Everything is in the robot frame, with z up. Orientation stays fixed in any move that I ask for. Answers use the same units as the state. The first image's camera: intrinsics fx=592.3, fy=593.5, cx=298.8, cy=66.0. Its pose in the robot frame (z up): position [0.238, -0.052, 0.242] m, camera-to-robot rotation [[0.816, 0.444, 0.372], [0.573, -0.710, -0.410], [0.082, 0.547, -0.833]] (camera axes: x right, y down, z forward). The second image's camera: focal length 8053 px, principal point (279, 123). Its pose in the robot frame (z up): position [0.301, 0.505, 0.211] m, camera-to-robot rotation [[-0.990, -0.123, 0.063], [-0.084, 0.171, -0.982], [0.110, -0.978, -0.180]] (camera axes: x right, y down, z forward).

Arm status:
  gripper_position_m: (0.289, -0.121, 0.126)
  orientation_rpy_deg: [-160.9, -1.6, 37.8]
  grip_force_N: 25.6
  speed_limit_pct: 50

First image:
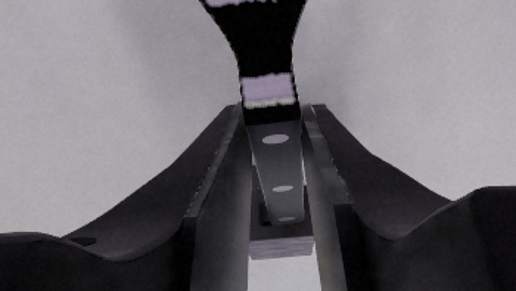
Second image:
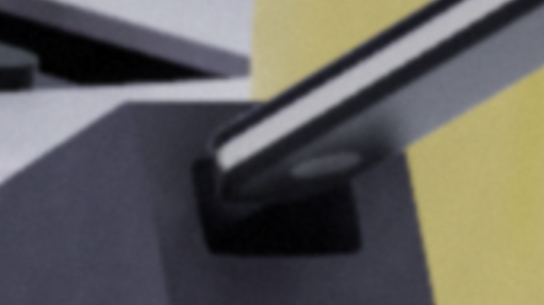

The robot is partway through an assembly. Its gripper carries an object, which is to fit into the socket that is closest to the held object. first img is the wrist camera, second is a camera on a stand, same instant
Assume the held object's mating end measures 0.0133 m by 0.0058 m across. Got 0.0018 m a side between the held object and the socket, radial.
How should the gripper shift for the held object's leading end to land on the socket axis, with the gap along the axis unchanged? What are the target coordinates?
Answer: (0.286, -0.122, 0.124)
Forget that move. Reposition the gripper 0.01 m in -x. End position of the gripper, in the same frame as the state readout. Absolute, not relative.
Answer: (0.279, -0.121, 0.126)
